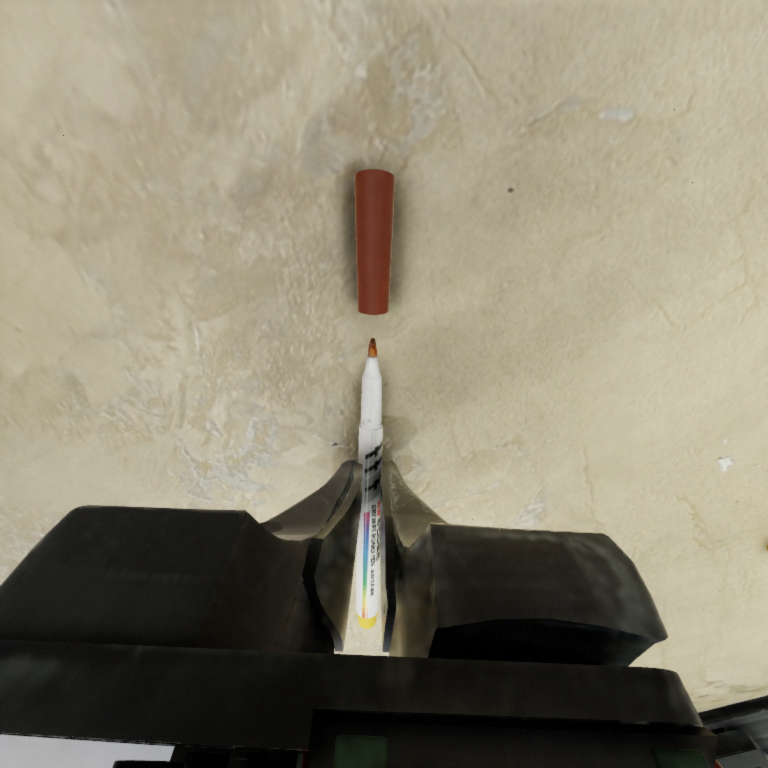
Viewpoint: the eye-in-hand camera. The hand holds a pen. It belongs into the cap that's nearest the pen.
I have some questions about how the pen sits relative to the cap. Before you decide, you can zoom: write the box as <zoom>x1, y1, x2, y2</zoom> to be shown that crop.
<zoom>310, 290, 450, 430</zoom>
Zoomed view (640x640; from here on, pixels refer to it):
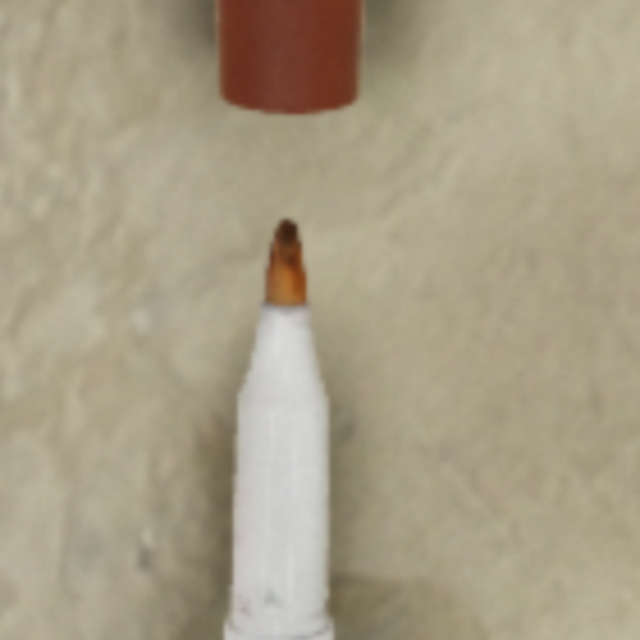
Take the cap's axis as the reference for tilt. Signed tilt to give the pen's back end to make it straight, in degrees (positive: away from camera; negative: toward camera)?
+14°
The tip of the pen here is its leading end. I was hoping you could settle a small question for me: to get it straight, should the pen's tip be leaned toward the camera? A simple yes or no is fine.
Yes
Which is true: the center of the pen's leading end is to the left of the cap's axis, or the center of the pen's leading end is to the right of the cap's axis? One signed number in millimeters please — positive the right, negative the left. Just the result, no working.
-0.1
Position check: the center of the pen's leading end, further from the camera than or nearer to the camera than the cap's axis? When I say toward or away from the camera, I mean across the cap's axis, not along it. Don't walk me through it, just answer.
further
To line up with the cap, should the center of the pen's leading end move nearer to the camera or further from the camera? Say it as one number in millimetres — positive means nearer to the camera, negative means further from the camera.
8.5
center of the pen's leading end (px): (287, 217)
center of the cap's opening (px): (289, 95)
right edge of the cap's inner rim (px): (350, 96)
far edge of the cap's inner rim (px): (289, 79)
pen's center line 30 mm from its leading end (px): (280, 553)
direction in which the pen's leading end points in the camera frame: [0.03, -0.97, -0.23]
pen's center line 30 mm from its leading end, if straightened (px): (283, 520)
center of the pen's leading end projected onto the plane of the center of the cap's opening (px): (288, 66)
